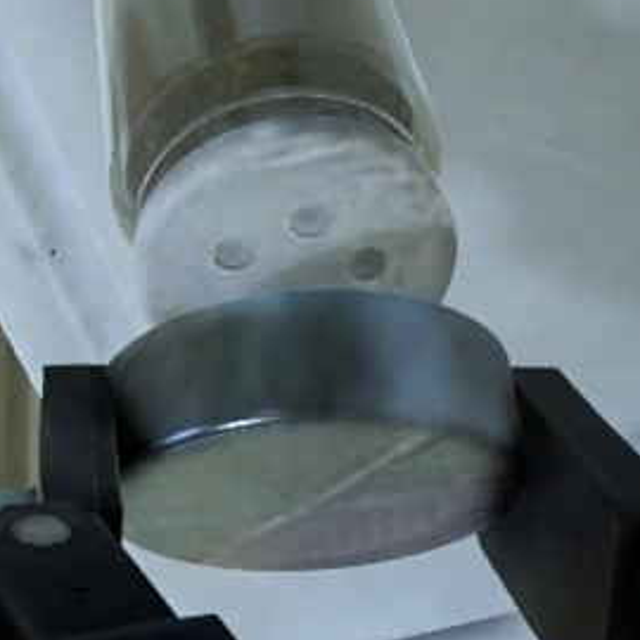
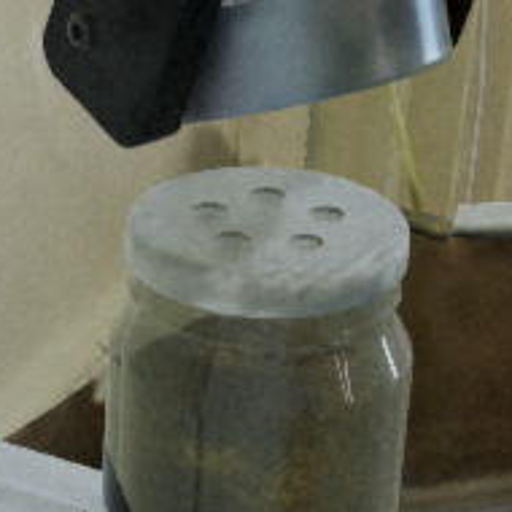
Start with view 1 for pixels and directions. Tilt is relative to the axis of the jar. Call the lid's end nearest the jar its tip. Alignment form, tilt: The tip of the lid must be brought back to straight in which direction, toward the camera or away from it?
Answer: The tip must be brought back 20° away from the camera.
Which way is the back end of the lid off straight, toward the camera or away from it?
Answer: Away from the camera, by 20°.
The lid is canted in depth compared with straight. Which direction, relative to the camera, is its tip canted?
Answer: Toward the camera
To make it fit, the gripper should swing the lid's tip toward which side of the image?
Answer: Left
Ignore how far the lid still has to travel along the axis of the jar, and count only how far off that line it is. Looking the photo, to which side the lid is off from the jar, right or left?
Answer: Left
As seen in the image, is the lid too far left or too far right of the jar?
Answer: Too far left
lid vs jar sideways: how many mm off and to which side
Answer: 2 mm, left
